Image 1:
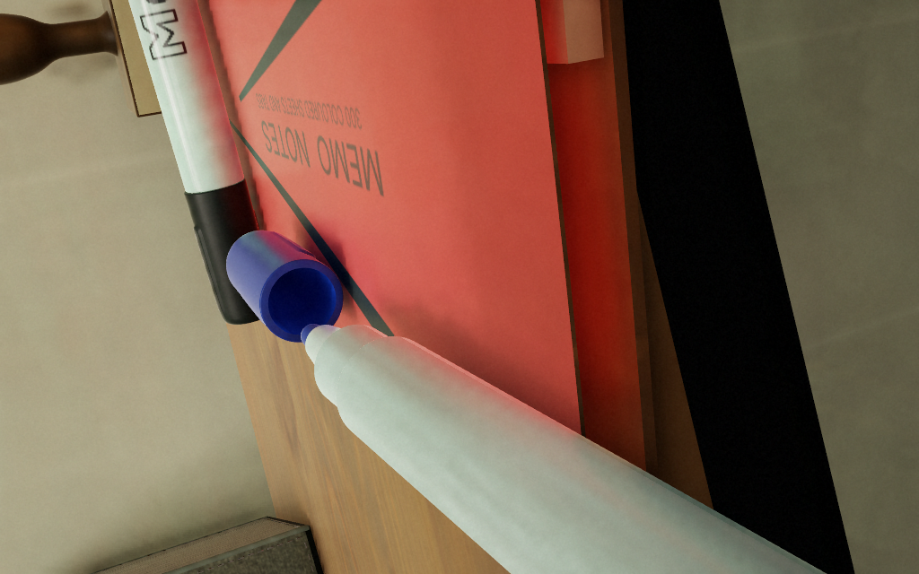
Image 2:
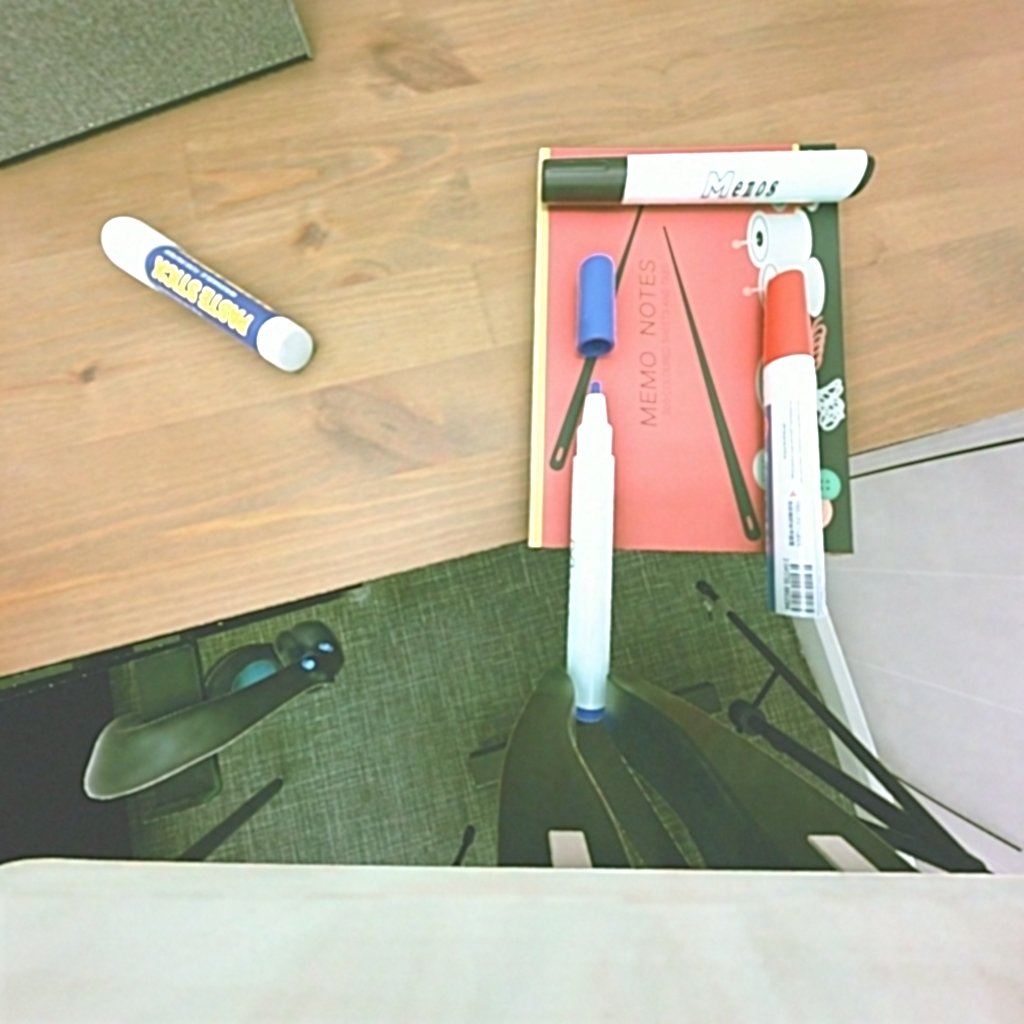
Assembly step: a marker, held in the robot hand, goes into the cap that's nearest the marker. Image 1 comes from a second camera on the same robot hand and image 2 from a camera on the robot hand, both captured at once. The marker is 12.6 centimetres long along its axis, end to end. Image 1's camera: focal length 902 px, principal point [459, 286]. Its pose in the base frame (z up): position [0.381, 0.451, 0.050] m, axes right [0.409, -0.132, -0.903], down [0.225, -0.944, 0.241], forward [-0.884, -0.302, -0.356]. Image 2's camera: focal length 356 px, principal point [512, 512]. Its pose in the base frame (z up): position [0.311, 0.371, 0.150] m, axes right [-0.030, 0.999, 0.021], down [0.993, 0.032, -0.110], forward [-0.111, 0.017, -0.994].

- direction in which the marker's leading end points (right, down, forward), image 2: [0.03, -1.00, 0.02]
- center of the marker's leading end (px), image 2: [595, 382]
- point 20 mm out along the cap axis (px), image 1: [336, 331]
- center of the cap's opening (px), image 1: [302, 301]

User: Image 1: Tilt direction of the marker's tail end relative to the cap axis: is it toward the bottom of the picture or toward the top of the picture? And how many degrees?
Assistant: up, 1°

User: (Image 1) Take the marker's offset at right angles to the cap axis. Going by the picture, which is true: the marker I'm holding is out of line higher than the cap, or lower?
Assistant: lower

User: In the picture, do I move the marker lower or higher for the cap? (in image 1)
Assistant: Move it higher in the picture.
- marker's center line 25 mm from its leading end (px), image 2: [593, 447]
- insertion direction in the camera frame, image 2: [0.03, -0.99, 0.10]
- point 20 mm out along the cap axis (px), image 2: [595, 396]
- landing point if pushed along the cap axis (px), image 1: [285, 309]
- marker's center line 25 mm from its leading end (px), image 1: [374, 379]
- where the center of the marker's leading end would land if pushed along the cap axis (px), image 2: [596, 343]

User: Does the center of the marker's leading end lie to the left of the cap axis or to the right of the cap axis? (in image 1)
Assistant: left

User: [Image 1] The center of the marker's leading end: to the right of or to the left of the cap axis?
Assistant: left

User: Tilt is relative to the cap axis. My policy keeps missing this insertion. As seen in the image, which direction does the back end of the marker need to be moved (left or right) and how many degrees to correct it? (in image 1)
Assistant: Left, 5 degrees

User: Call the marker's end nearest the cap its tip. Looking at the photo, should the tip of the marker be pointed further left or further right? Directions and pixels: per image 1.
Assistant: It should be pointed further right.
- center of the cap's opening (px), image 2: [595, 347]
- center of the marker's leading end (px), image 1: [310, 333]

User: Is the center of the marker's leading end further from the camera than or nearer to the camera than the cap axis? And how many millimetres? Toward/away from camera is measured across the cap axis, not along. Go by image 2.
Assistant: nearer, 3 mm

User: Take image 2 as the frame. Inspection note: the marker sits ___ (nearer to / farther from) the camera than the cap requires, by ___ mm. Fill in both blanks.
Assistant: Nearer to, 3 mm
